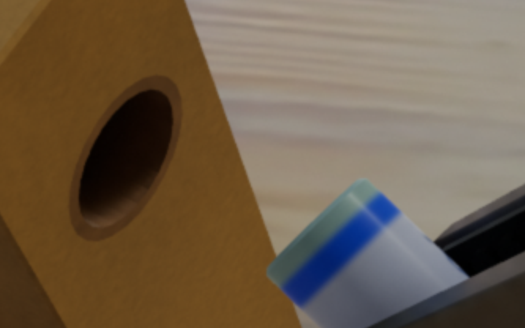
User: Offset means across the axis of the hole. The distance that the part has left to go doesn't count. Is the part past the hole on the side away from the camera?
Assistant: No
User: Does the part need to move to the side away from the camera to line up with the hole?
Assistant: Yes
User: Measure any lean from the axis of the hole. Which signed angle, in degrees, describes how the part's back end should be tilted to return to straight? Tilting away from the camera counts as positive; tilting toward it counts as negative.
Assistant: -21°
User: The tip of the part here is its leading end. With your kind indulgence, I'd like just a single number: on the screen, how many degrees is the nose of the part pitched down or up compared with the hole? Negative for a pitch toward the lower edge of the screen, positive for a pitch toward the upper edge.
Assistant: +18°
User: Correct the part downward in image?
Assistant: Yes
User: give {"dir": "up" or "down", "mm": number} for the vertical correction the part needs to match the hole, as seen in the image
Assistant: {"dir": "down", "mm": 3}
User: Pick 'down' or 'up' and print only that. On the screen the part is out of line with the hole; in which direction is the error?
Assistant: up
